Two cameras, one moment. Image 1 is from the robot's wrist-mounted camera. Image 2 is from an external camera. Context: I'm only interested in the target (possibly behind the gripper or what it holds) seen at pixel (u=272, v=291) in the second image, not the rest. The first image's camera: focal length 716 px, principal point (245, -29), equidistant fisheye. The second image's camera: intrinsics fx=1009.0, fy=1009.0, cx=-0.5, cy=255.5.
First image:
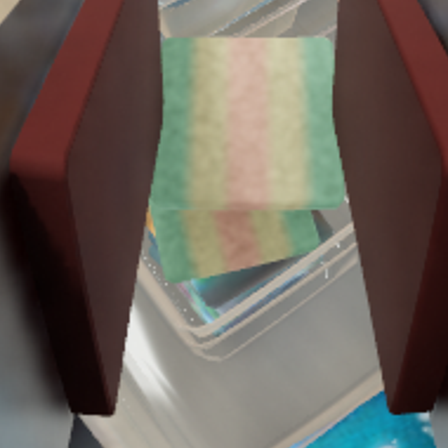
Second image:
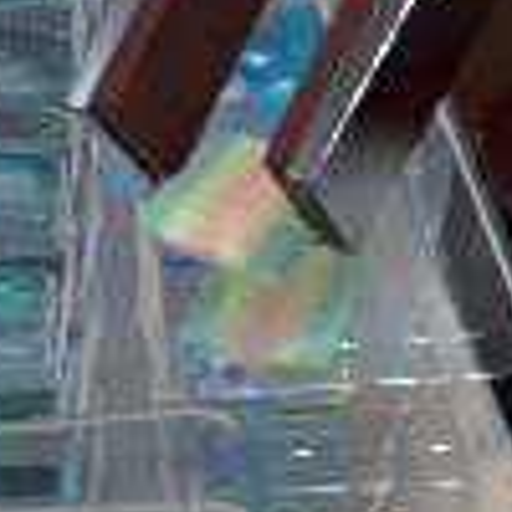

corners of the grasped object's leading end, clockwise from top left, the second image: (218, 140), (357, 183), (275, 290), (133, 234)
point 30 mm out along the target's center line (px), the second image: (270, 123)
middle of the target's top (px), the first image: (224, 189)
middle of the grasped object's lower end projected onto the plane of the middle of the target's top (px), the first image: (246, 178)
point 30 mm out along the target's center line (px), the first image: (218, 76)
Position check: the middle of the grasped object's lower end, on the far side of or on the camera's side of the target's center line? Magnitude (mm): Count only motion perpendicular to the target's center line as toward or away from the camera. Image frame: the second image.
0.0 mm
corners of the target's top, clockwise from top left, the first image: (134, 135), (278, 104), (323, 244), (164, 282)
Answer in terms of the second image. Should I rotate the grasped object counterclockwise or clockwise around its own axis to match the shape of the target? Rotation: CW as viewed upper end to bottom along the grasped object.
counterclockwise
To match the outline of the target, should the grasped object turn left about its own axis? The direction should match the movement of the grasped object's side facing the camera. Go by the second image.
no
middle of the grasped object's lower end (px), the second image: (244, 209)
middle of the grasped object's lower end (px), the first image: (247, 125)
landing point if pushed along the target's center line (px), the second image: (247, 291)
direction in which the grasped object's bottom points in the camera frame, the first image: [-0.01, 0.63, 0.77]
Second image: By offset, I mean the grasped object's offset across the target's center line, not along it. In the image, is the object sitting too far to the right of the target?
No
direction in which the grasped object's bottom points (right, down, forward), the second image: [0.20, 0.70, 0.69]
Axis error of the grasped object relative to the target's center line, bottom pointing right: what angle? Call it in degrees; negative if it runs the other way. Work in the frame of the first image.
0
